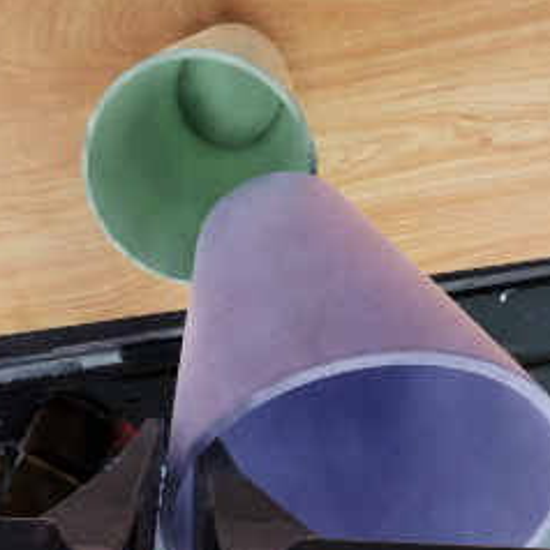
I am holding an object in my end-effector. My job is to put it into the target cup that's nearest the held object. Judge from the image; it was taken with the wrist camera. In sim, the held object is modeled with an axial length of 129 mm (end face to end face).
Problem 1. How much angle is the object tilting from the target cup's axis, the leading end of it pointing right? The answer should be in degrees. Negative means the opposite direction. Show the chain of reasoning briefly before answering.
Leading end at (277, 252)
50 mm back along its center line: (300, 324)
If it were straight, that would be at (270, 326)
The difference has a component of 27.9 px right
At about 3.2 px/mm, that's 27.9 / 3.2 = 8.7 mm
Its rear end leans asin(8.7 / 50) = 10° that way, so its leading end points left
=> -10
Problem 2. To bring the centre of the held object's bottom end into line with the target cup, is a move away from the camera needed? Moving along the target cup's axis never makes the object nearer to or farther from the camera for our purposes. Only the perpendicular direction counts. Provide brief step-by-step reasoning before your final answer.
Leading end at (277, 252), target cup at (196, 182)
Gap along the axis ≈ 12.6 mm
Pushed straight in, it lands at (278, 237)
Its miss has a component of 36.4 px away from the camera
Scale that way ≈ 2.55 px/mm
Offset = 36.4 / 2.55 = 14.3 mm
=> No
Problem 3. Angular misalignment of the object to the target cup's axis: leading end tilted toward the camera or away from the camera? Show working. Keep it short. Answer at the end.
Leading end at (277, 252)
50 mm back along its center line: (300, 324)
If it were straight, that would be at (270, 326)
The difference has a component of 6.4 px toward the camera
At about 2.76 px/mm, that's 6.4 / 2.76 = 2.3 mm
Its rear end leans asin(2.3 / 50) = 3° that way, so its leading end points away from the camera
=> Away
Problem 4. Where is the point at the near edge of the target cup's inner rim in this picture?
(216, 59)
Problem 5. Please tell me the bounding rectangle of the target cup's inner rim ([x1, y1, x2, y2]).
[88, 59, 309, 279]
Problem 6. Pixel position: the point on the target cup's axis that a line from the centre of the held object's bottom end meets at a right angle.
(191, 196)
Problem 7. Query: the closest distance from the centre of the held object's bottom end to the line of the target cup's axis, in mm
37.6
